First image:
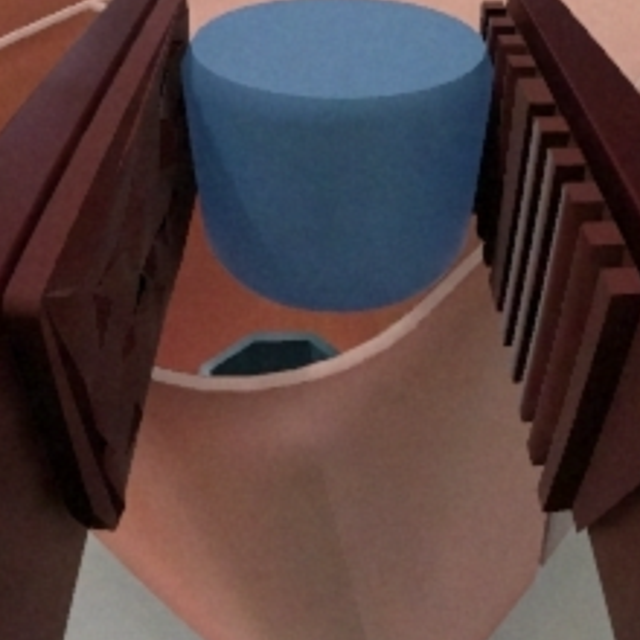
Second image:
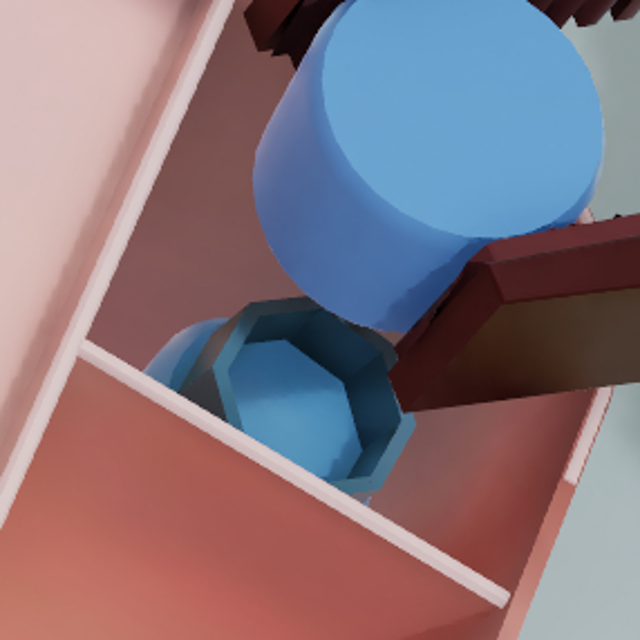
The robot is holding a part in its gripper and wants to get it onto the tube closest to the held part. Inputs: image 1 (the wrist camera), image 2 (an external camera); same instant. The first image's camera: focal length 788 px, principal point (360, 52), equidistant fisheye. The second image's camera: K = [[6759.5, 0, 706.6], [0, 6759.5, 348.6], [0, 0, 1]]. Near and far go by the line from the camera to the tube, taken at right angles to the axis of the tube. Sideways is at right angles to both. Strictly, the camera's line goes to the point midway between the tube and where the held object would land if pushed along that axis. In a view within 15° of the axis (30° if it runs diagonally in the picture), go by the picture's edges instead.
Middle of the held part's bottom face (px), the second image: (383, 212)
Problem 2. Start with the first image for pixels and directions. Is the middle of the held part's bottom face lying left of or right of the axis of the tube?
Right
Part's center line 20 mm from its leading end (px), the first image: (338, 48)
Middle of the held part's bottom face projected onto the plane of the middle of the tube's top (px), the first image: (356, 380)
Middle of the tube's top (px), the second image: (315, 395)
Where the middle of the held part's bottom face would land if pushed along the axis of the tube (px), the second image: (275, 299)
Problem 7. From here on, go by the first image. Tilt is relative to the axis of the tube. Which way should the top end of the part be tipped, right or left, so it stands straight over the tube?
It should be tipped left.
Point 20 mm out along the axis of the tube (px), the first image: (243, 266)
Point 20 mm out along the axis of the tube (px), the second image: (412, 320)
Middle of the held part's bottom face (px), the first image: (336, 236)
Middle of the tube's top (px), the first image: (274, 390)
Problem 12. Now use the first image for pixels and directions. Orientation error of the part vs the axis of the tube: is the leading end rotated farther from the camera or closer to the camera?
Closer
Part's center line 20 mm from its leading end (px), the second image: (459, 109)
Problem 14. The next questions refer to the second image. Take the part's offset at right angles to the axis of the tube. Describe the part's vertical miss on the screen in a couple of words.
Too far up
